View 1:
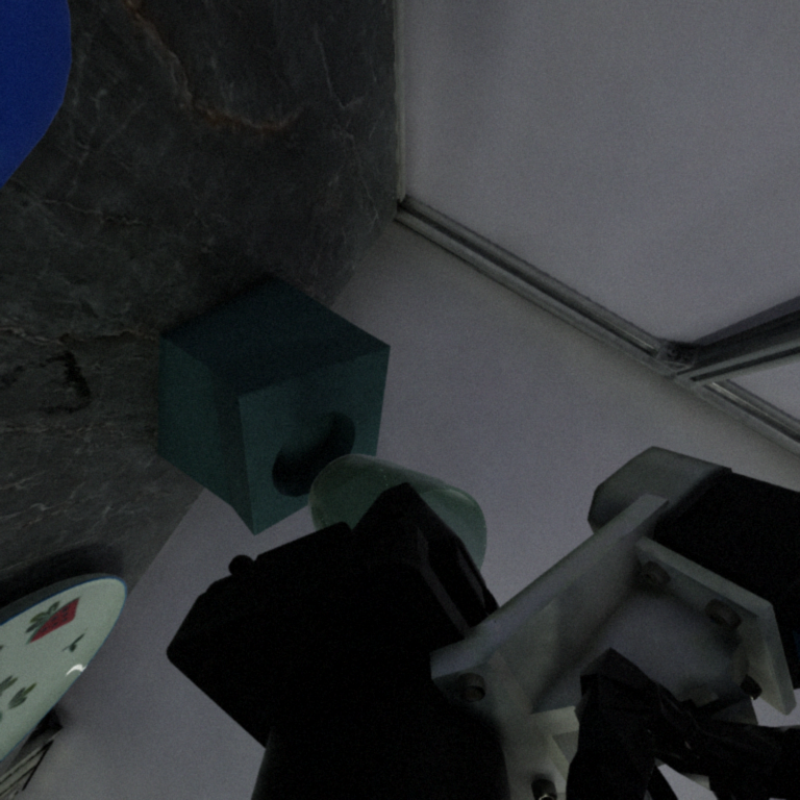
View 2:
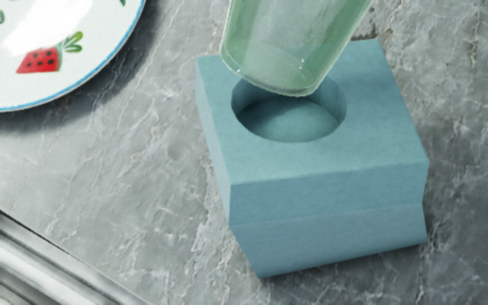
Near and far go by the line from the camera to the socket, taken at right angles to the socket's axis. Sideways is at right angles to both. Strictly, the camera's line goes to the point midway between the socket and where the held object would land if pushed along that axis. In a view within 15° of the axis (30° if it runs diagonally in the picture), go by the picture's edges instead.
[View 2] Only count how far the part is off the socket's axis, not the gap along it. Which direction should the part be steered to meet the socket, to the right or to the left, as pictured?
It should be steered to the right.

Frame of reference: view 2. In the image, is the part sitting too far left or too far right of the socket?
Left

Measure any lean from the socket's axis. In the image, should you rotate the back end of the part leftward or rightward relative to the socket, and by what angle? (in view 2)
Leftward, 17.6°

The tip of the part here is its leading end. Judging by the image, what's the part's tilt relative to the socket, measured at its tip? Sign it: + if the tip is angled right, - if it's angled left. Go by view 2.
-17.6°

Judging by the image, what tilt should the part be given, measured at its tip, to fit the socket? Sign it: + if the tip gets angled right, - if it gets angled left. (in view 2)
17.6°

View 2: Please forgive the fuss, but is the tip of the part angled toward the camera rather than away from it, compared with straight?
Yes

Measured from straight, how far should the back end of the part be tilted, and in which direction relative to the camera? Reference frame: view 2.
19.2°, toward the camera

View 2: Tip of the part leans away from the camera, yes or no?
No

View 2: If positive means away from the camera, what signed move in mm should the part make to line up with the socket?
+8.7 mm
